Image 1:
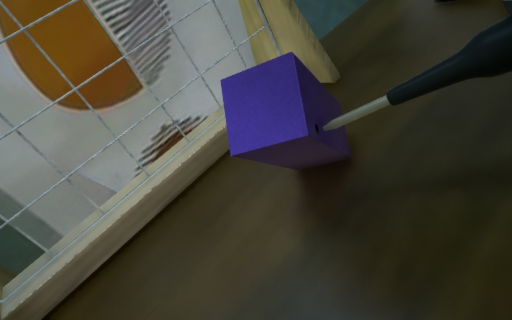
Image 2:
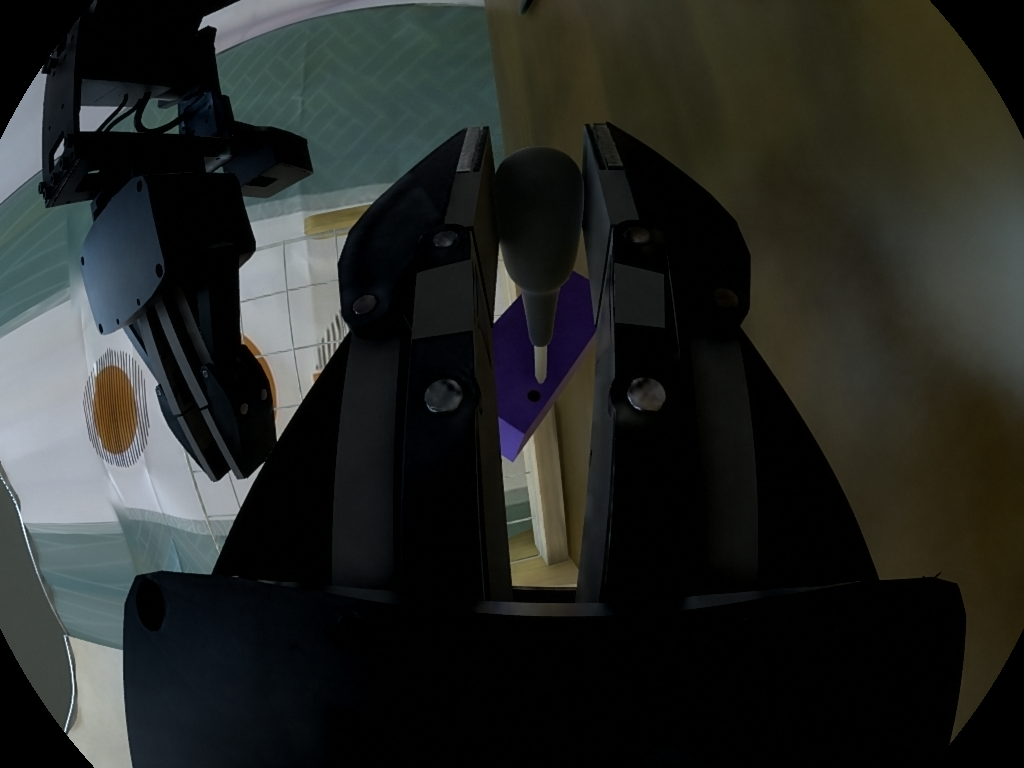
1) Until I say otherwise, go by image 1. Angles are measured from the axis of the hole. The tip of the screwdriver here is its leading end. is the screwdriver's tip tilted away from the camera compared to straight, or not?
yes

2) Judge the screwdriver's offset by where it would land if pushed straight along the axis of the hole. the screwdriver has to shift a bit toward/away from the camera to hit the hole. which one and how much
toward, 7.1 mm

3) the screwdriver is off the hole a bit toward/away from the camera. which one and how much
away, 7.1 mm

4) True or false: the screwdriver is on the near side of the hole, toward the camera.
False

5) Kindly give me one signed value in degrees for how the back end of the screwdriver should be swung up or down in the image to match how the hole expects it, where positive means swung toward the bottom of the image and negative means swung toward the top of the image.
+9°

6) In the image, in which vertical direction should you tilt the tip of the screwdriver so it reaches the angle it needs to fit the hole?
Up

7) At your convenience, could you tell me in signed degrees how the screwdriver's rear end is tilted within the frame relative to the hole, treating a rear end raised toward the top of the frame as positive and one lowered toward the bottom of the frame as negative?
+9°

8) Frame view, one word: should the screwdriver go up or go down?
up

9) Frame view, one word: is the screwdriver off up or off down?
down

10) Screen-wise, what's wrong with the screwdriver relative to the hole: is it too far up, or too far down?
It's too far down on the screen.
